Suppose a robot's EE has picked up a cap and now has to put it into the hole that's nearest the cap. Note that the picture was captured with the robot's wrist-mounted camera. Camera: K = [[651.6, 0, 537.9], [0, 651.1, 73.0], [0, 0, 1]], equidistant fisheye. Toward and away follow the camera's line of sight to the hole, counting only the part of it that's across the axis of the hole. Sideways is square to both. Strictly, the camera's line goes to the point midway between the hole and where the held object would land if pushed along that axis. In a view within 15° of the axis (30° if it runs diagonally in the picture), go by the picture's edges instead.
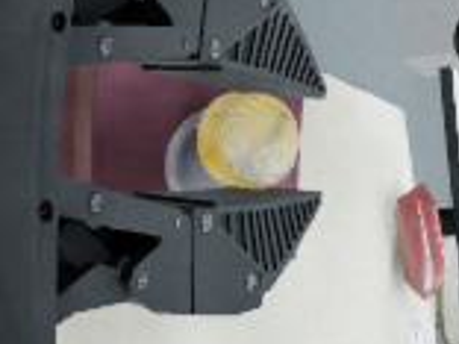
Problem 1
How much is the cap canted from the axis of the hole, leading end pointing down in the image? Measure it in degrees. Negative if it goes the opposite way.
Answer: 9.6
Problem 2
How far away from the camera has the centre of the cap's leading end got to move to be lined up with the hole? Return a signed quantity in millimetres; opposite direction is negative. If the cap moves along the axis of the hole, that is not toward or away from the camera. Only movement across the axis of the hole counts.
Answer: 6.1
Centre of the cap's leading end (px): (236, 139)
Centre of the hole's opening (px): (217, 163)
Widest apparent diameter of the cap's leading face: 93 px
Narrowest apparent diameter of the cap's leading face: 77 px
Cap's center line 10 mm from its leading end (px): (252, 140)
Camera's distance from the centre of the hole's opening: 24.0 cm
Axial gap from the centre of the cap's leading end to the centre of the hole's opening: 16.9 mm
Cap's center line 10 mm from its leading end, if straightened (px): (250, 145)
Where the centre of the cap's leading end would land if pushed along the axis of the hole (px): (215, 130)
